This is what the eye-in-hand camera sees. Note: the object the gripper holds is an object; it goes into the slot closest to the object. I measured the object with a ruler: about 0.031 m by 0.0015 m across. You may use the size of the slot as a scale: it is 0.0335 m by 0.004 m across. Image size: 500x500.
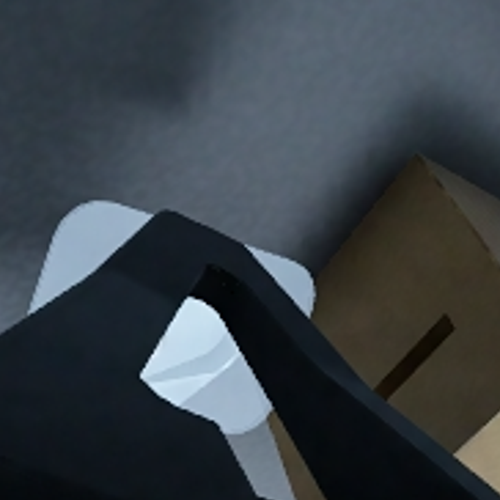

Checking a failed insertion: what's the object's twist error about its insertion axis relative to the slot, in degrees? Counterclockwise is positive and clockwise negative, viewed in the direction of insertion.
26°

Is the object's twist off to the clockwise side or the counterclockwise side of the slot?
counterclockwise

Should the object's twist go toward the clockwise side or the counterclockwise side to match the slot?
clockwise

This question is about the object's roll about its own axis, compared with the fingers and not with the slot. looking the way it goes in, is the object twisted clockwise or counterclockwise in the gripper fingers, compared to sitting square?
counterclockwise

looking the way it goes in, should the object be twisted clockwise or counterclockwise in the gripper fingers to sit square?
clockwise

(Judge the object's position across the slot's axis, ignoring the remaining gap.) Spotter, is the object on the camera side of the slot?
No

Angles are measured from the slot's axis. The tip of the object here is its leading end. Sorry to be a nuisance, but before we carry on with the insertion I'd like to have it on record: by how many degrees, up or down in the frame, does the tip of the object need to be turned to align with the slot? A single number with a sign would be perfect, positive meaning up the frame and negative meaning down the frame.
-2°

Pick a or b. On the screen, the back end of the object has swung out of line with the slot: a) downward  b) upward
a

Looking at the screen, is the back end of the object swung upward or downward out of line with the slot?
downward
